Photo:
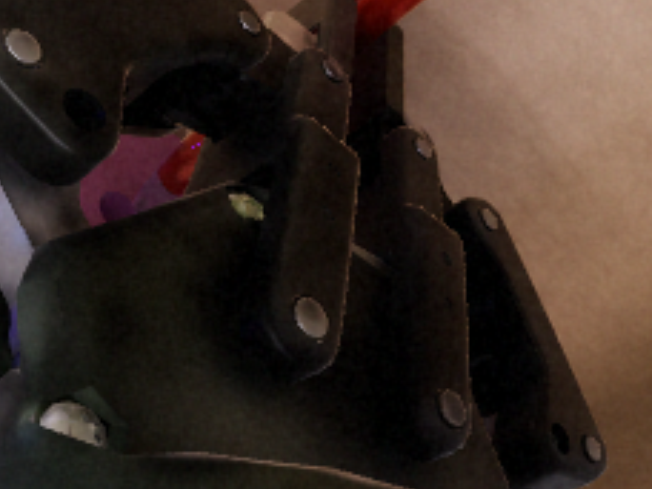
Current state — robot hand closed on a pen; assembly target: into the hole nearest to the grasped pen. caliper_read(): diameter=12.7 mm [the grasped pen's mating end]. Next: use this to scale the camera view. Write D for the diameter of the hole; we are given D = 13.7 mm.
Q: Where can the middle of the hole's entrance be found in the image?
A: (120, 213)

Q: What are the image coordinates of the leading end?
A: (136, 208)

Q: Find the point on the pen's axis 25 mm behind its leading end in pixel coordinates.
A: (198, 159)

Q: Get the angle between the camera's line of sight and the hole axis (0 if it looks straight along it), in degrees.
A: 50

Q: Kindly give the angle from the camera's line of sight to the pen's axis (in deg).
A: 51

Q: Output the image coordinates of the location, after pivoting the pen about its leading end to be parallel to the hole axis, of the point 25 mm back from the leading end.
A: (198, 160)

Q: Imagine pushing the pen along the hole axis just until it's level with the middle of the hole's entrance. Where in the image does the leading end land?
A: (130, 213)

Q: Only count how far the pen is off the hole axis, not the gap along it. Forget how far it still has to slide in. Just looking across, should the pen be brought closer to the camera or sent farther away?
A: closer

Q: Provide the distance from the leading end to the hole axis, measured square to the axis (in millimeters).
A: 4
